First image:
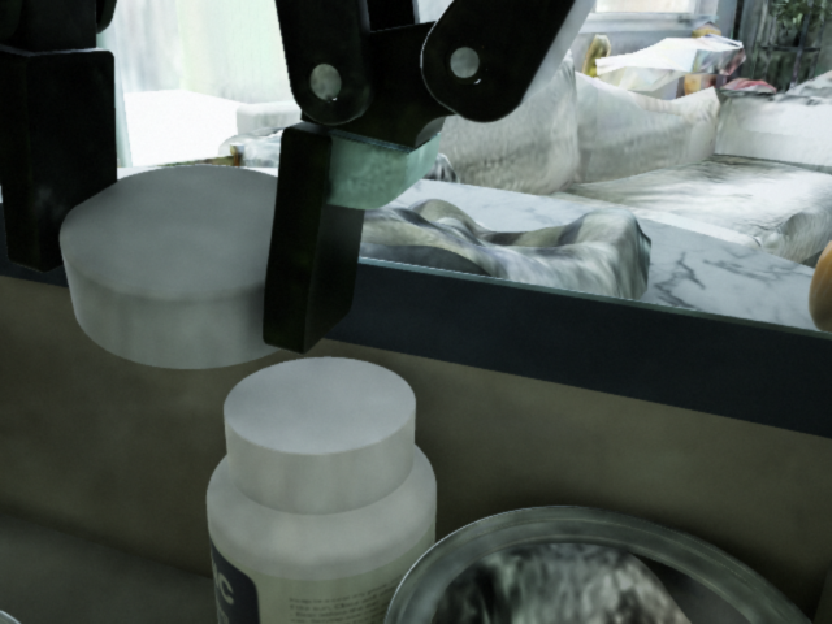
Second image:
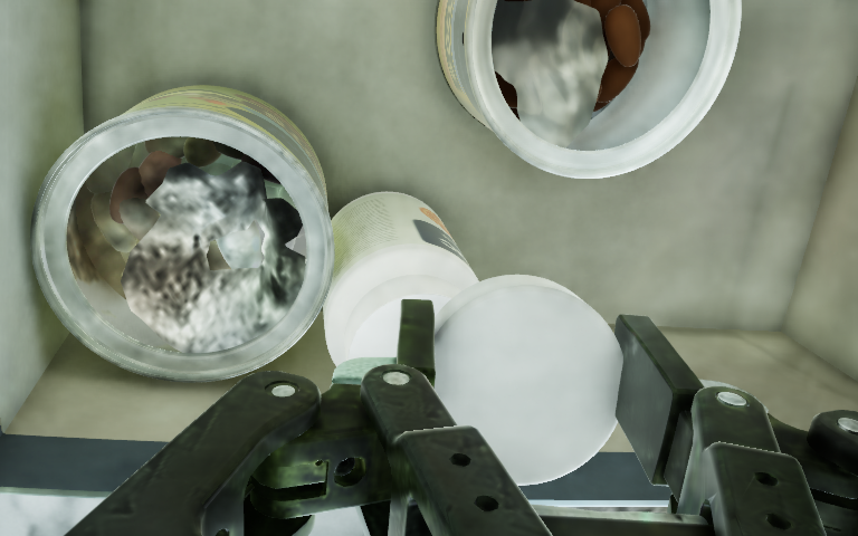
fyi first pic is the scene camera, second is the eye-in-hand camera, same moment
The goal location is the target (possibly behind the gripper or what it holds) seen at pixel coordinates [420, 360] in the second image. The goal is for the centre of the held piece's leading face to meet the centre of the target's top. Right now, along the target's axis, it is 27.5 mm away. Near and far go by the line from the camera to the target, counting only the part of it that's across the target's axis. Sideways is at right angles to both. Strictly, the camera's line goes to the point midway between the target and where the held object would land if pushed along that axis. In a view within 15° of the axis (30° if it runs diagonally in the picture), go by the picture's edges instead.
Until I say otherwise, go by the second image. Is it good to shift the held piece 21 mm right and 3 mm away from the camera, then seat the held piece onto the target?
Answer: No. That move goes the wrong way. Swing the held piece's tail end 2° right and 14° away from the camera, pivoting on its leading end. Shift the held piece 21 mm left and 3 mm away from the camera. Then slide it straight on.
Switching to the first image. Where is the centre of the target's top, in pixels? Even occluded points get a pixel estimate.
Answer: (320, 399)
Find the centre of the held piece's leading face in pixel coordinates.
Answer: (206, 290)
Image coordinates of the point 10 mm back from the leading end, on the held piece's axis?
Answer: (202, 246)
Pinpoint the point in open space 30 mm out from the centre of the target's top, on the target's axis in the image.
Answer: (316, 269)
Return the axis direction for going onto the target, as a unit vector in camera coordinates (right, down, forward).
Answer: [-0.02, 0.92, 0.40]
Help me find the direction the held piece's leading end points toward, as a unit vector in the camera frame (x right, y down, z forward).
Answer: [-0.10, 0.80, 0.60]
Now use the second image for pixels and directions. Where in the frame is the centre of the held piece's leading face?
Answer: (513, 368)
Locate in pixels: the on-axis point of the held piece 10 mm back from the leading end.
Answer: (520, 381)
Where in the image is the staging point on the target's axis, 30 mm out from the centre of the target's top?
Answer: (439, 418)
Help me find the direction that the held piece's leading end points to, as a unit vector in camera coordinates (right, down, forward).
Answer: [-0.04, -0.15, 0.99]
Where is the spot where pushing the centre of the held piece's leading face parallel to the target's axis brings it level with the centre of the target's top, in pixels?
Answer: (486, 321)
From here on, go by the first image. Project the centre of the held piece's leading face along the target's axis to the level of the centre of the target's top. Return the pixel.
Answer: (218, 412)
